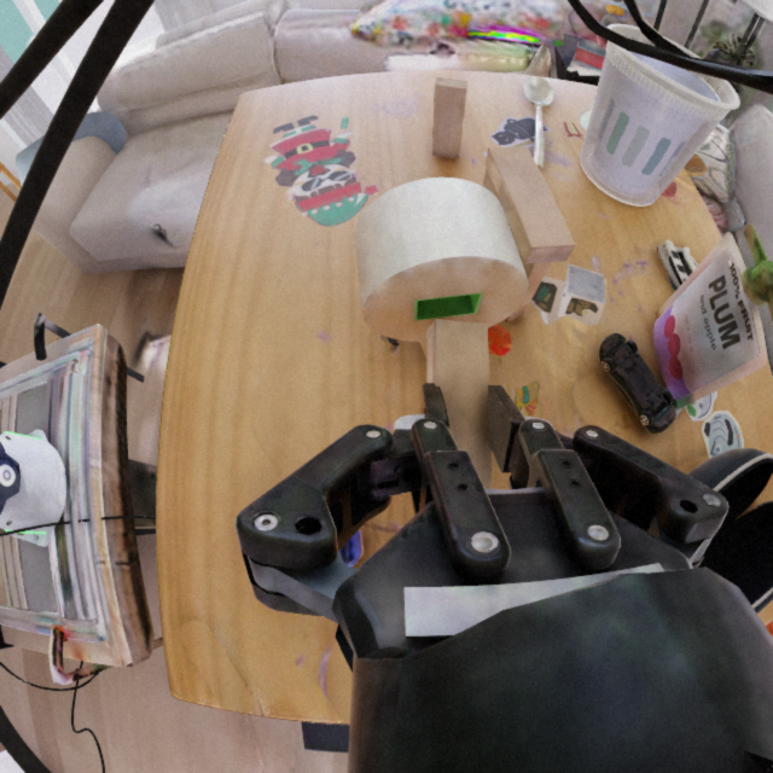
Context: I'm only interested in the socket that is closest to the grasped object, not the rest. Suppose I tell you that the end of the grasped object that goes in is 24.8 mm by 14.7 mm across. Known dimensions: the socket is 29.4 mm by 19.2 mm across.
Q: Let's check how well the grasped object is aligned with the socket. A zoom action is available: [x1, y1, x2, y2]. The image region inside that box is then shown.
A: [370, 270, 590, 490]
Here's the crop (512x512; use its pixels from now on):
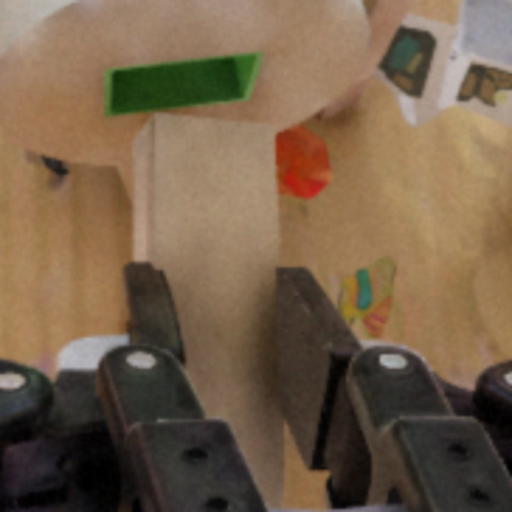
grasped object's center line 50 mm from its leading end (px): (207, 385)

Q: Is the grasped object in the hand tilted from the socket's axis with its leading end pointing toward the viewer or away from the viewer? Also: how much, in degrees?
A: toward, 3°
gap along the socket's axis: 12.4 mm
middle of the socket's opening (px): (181, 85)
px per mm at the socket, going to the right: 4.8

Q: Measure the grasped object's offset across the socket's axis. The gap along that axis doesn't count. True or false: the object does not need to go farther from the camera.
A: False

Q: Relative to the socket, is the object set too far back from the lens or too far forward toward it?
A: Too far forward toward the lens, 2.9 mm.
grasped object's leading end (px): (202, 130)

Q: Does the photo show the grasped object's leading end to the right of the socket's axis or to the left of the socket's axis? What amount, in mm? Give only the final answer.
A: right, 2.4 mm

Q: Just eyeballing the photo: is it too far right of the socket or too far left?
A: It's too far right.
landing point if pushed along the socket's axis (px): (191, 76)

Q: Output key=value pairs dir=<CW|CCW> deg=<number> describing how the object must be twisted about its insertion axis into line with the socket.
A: dir=CCW deg=13

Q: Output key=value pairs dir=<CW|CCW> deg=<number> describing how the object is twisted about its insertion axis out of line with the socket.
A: dir=CW deg=13

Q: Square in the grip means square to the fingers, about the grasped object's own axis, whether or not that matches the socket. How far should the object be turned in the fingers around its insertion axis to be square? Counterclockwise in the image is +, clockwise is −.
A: 10°

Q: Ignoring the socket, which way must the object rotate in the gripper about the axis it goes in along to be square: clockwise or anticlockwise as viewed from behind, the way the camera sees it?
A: anticlockwise
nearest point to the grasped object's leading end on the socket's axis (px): (192, 139)
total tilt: 9°
